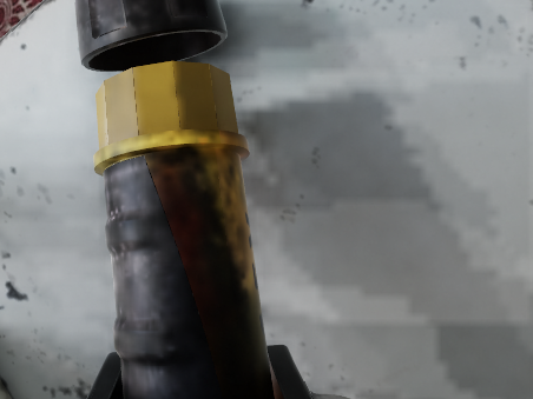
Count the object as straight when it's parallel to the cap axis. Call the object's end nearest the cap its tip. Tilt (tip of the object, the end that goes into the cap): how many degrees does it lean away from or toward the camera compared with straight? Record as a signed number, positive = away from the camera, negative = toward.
14°

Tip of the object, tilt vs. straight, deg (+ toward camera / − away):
-14°

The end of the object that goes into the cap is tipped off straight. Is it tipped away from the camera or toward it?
away

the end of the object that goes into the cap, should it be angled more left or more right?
left

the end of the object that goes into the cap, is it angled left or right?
right

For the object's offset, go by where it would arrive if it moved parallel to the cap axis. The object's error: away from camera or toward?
Toward the camera.

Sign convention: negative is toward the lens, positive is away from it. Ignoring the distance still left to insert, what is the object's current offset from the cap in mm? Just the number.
-5.5
